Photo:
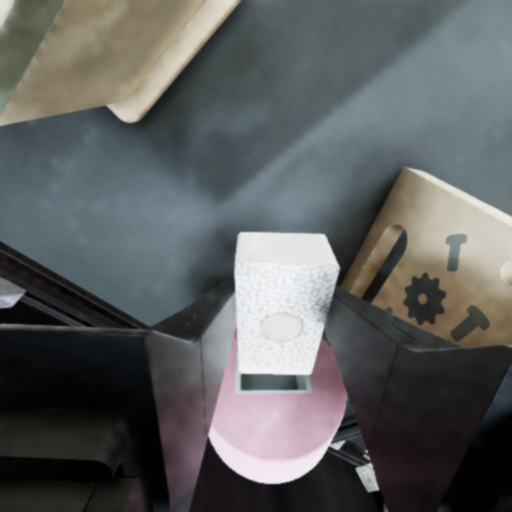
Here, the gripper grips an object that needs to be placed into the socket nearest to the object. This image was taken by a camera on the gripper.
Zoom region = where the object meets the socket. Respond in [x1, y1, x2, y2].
[140, 230, 380, 470]
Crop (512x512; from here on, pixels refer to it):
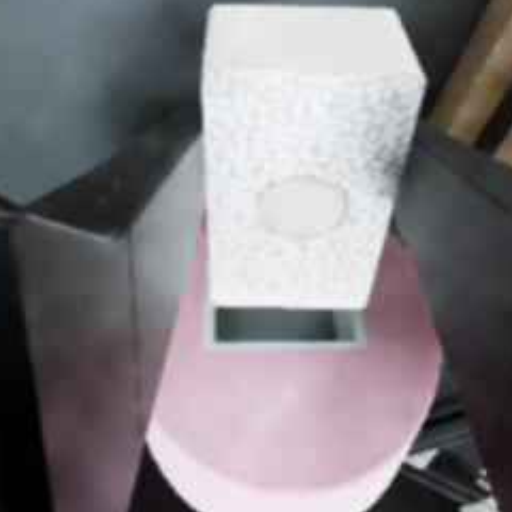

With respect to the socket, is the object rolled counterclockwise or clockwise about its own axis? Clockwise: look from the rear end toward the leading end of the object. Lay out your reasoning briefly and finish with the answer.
Across its leading end, its midline runs from [213, 266] to [357, 269]
Matched to the socket, that would run from [213, 268] to [357, 267]
So it's rolled about 2° clockwise
Answer: clockwise

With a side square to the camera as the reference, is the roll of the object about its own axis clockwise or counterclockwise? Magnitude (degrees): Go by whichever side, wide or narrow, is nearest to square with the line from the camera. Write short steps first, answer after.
Across its leading end, its midline runs from [213, 266] to [357, 269]
Square to the camera, that would run from [214, 257] to [358, 279]
So it's rolled about 8° counterclockwise
Answer: 8° counterclockwise
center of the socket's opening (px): [281, 301]
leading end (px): [285, 268]
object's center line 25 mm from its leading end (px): [292, 203]
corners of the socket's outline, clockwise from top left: [214, 266], [341, 265], [355, 341], [212, 342]
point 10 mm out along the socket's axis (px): [283, 281]
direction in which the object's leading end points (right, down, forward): [-0.02, 0.81, 0.58]
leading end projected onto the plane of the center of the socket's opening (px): [280, 309]
